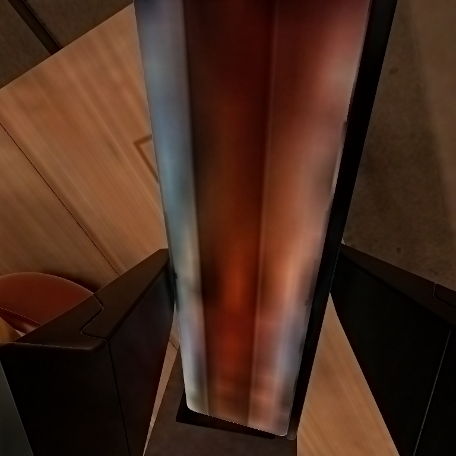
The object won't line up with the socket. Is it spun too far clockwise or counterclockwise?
It's spun 7° too far clockwise.

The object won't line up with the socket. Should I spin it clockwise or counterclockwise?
Spin it 7° counterclockwise.

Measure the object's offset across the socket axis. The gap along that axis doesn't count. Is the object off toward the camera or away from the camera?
toward the camera

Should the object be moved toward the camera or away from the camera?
away from the camera

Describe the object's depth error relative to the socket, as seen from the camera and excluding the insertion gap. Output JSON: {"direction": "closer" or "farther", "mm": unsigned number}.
{"direction": "closer", "mm": 12}

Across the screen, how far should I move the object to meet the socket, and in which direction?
9 mm to the left

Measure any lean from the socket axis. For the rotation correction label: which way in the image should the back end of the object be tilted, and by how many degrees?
Right, 2°

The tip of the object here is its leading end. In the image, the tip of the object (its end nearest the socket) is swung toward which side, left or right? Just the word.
right
